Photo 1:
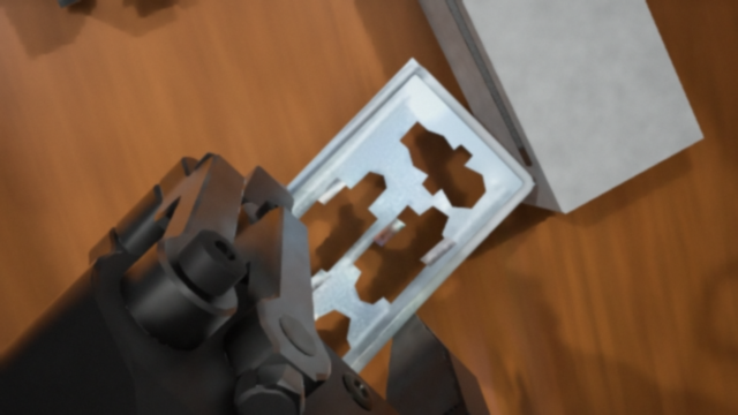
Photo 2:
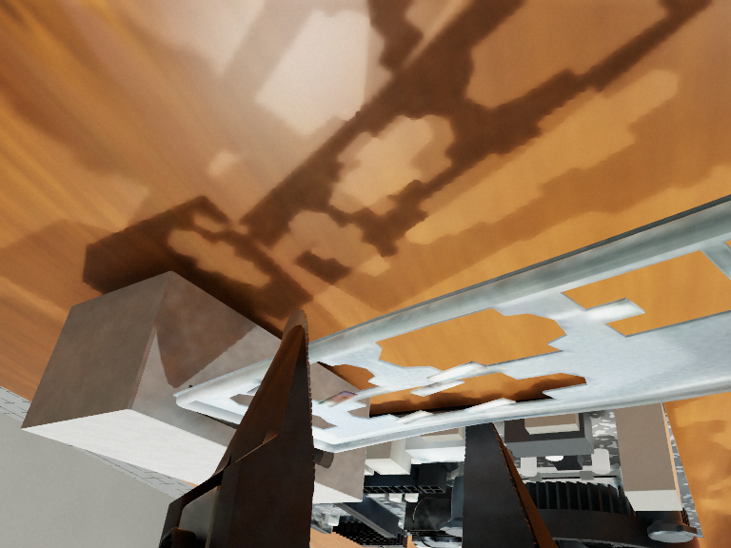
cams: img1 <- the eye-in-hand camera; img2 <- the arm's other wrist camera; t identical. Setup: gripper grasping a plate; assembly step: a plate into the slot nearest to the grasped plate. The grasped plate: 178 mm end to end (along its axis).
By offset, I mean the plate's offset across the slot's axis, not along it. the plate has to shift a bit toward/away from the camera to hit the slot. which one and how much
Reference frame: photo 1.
away, 2.2 mm
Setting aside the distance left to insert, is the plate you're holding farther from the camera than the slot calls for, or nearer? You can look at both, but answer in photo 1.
Nearer
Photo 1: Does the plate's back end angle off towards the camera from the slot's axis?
yes
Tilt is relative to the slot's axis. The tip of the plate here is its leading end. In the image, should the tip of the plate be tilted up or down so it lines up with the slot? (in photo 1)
down
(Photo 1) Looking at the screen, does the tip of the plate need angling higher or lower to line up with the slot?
Lower
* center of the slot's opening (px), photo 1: (481, 65)
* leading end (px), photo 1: (478, 120)
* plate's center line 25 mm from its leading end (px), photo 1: (417, 184)
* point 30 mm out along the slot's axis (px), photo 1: (388, 114)
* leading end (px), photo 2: (259, 427)
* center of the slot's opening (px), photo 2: (269, 432)
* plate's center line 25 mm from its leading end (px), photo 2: (311, 414)
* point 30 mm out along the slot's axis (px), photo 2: (353, 422)
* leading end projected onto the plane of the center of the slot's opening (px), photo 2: (236, 430)
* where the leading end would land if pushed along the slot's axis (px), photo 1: (505, 106)
